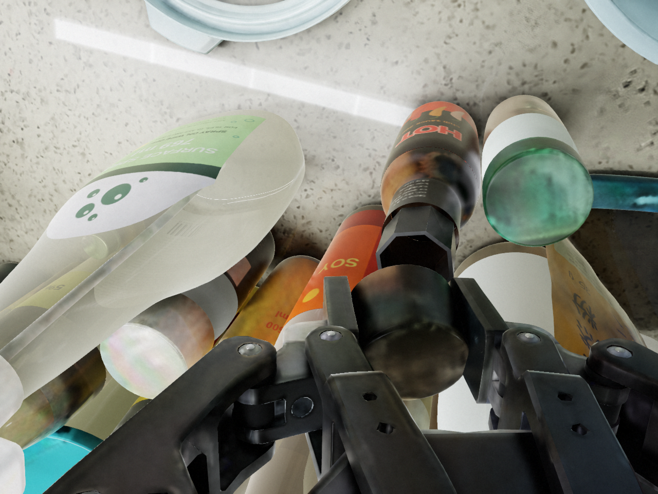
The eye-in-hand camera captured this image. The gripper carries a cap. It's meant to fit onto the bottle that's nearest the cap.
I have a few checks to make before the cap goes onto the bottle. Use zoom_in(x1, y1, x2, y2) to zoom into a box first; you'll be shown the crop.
zoom_in(290, 210, 500, 420)
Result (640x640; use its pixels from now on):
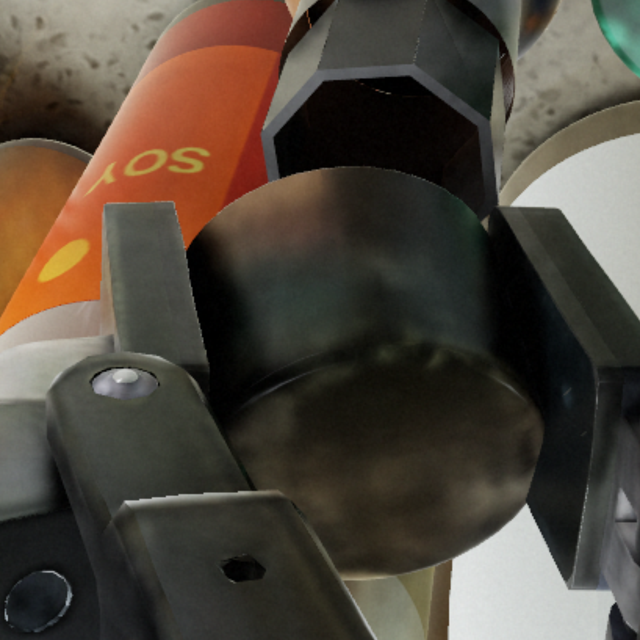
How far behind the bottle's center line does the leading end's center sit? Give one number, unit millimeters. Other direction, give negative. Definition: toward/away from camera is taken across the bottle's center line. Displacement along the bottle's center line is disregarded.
+2
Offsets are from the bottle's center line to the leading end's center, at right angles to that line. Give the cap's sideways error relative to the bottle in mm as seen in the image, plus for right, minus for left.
-2 mm
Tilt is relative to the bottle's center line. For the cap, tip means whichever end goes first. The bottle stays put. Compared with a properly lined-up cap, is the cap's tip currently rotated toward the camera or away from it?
The tip is rotated 9° toward the camera.
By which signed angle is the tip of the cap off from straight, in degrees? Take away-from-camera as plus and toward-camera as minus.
-9°
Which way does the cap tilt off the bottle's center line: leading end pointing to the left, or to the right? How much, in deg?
left, 16°
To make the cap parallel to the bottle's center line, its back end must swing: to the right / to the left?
left
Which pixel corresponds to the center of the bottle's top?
(378, 167)
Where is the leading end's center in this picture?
(333, 287)
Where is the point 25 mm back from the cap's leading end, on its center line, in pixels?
(369, 479)
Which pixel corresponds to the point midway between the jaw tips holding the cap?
(322, 288)
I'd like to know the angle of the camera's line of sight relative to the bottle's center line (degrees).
30°
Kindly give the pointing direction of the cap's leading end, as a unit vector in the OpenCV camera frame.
[-0.03, -0.62, 0.78]
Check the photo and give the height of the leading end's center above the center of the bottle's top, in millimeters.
24 mm
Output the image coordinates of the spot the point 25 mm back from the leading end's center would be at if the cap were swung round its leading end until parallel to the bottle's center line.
(298, 439)
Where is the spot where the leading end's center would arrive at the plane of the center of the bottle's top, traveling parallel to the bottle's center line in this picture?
(359, 175)
